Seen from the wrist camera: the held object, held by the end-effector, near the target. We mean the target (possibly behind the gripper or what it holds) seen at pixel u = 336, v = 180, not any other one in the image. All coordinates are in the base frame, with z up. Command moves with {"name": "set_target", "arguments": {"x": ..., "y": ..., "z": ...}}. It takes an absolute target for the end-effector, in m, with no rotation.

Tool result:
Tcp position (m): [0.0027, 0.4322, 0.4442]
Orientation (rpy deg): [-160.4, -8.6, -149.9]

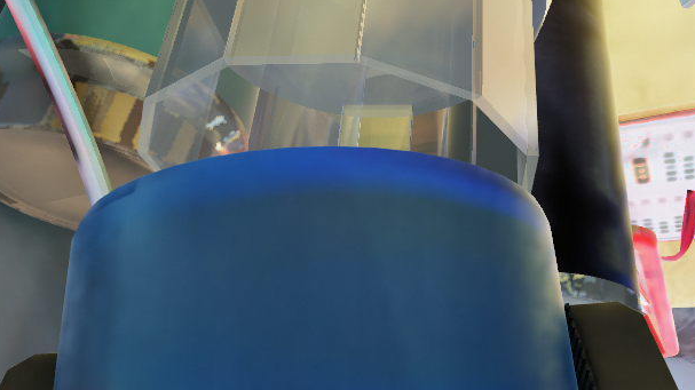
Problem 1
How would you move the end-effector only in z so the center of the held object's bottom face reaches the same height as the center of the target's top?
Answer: {"name": "set_target", "arguments": {"x": 0.0027, "y": 0.4322, "z": 0.4339}}
